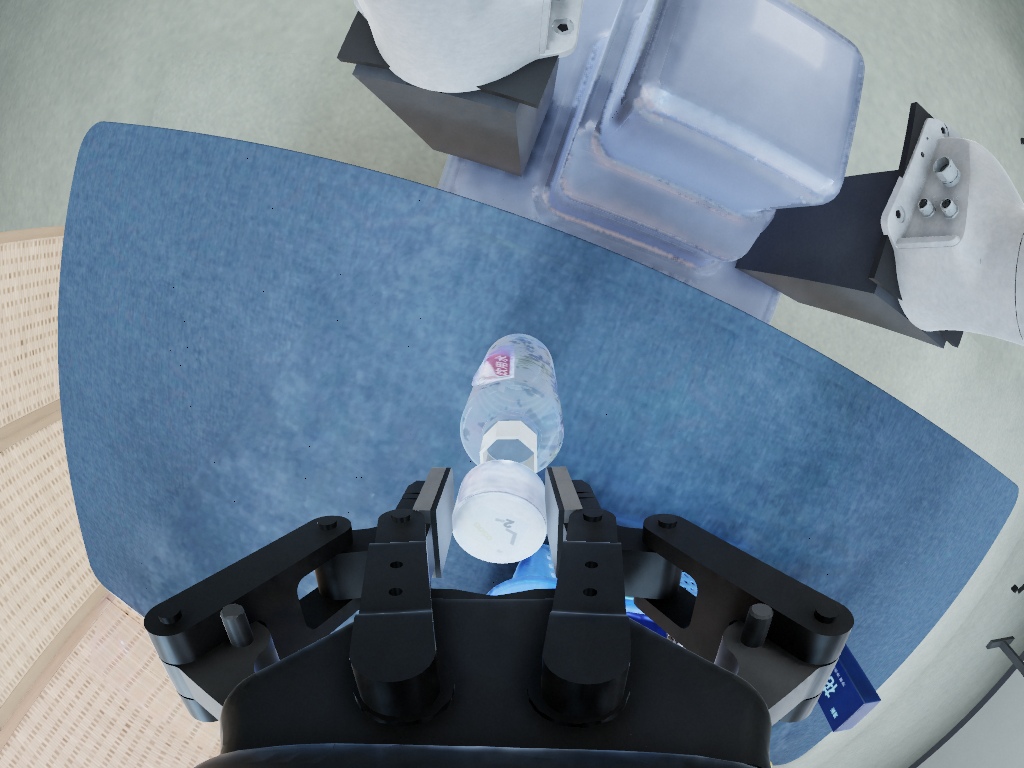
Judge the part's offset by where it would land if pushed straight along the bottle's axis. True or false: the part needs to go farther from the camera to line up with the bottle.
True
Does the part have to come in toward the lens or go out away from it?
out
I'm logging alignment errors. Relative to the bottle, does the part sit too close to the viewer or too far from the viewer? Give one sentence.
It sits too close to the viewer.
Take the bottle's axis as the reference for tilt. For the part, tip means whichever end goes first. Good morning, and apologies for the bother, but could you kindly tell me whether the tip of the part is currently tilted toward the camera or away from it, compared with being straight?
Toward
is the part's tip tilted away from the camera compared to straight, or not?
no
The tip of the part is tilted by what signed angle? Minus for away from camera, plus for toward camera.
+4.3°
